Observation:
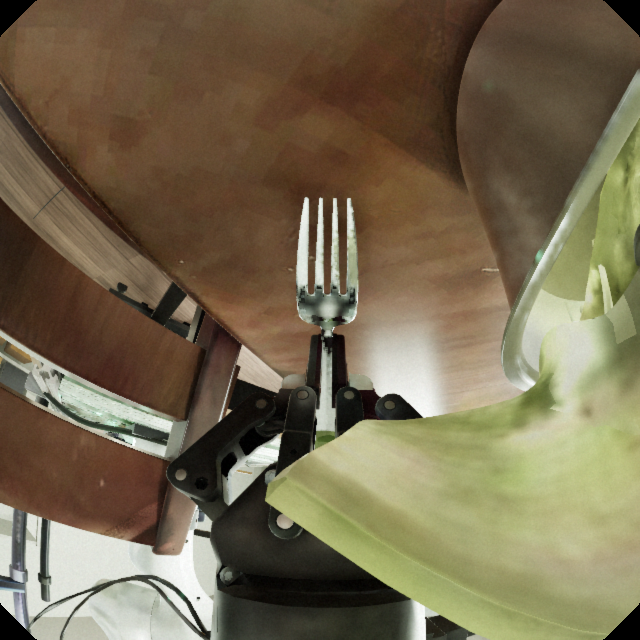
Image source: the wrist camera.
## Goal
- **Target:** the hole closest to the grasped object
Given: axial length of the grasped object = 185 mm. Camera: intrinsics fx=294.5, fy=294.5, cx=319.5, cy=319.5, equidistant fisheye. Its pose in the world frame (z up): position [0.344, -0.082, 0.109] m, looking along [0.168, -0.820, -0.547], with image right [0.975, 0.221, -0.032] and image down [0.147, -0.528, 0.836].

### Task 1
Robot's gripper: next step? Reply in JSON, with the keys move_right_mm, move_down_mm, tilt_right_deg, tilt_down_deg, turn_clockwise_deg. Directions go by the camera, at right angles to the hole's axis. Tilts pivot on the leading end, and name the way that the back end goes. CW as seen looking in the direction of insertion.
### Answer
{"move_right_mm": 3.8, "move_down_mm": 2.1, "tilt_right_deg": 1, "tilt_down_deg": 14, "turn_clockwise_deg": 0}
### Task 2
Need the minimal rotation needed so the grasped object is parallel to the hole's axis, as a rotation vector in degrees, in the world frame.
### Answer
[14, 3, -1]
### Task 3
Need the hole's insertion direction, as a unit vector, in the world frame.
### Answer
[0.22, -0.98, 0.00]
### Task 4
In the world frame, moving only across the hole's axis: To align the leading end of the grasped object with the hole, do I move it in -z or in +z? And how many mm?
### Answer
+z, 1.9 mm
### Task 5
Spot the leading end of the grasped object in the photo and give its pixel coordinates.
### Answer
(325, 430)
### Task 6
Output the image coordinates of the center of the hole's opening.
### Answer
(329, 438)
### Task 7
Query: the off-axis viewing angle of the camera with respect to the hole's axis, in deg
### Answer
10°
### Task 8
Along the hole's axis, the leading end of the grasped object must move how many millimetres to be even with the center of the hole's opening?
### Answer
Unclear when looking along the axis: probably 24 to 52 mm. A look from the side would help.
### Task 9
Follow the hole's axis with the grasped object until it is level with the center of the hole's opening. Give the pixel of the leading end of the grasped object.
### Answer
(324, 436)
